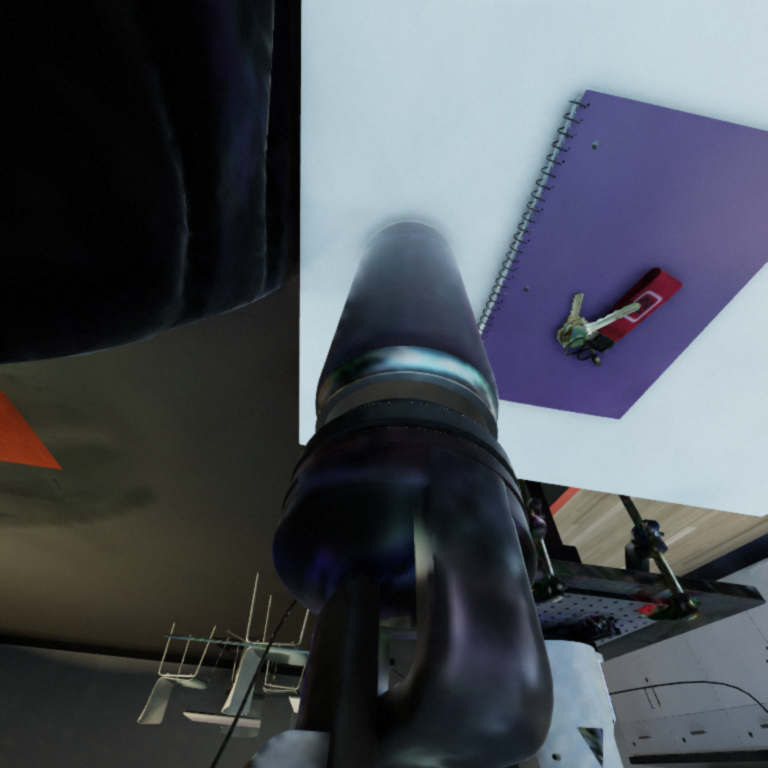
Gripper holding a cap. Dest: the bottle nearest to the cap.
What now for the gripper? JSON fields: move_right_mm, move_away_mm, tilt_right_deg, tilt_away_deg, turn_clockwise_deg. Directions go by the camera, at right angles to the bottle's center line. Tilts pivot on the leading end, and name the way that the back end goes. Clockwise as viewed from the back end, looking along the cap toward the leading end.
{"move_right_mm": 0.4, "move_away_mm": 3.0, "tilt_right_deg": 0, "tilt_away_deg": 10, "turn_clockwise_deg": 0}
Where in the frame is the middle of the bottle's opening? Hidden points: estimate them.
(404, 443)
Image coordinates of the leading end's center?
(403, 475)
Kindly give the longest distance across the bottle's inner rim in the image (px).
166 px
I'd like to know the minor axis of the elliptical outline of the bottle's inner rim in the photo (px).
109 px
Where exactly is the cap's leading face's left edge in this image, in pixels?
(313, 472)
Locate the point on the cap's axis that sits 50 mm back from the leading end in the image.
(399, 625)
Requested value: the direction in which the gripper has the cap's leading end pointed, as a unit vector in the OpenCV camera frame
[0.07, -0.49, 0.87]
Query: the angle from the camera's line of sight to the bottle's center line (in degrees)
50°
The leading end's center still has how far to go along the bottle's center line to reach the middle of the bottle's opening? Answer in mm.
18.2 mm
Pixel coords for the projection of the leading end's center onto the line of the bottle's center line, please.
(404, 480)
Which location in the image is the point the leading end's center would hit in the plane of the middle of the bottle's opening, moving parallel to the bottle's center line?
(403, 438)
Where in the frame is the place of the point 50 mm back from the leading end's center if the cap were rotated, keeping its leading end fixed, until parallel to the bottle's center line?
(400, 639)
